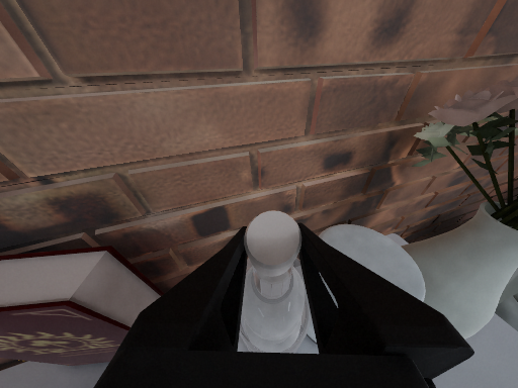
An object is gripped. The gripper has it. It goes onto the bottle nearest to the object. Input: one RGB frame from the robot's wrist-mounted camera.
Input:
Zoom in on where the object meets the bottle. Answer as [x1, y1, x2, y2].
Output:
[220, 220, 330, 330]
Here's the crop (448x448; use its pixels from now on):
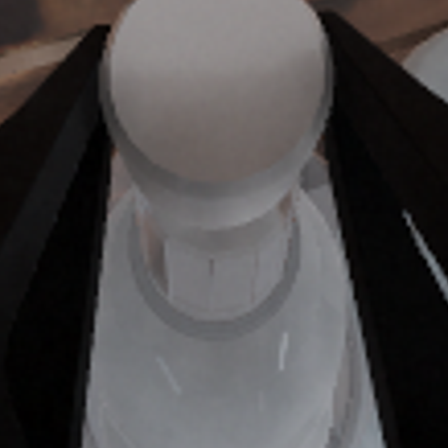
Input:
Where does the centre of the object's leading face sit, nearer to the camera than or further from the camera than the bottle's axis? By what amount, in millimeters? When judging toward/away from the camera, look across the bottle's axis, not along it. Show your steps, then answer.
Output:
Lower end at [213, 116], bottle at [214, 170]
Gap along the axis ≈ 8.4 mm
Pushed straight on, it lands at [213, 140]
Its miss has a component of 29.5 px further from the camera
Scale that way ≈ 4.92 px/mm
Offset = 29.5 / 4.92 = 6.0 mm
Answer: Further, 6.0 mm
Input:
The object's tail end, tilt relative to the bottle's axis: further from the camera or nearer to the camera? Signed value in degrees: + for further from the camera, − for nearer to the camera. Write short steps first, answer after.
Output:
Lower end at [213, 116]
20 mm back along its center line: [214, 82]
If it were straight, that would be at [214, 49]
The difference has a component of 29.9 px nearer to the camera
At about 5.08 px/mm, that's 29.9 / 5.08 = 5.9 mm
Its tail end leans asin(5.9 / 20) = 17° that way, so its lower end points further from the camera
Answer: -17
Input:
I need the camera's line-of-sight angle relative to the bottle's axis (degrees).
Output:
28°
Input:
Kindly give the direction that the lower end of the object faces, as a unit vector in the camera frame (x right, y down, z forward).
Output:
[0.06, 0.56, 0.82]
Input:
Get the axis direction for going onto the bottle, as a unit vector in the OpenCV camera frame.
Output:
[0.04, 0.78, 0.62]
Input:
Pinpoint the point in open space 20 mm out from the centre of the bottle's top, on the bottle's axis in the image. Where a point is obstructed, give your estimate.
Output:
[215, 110]
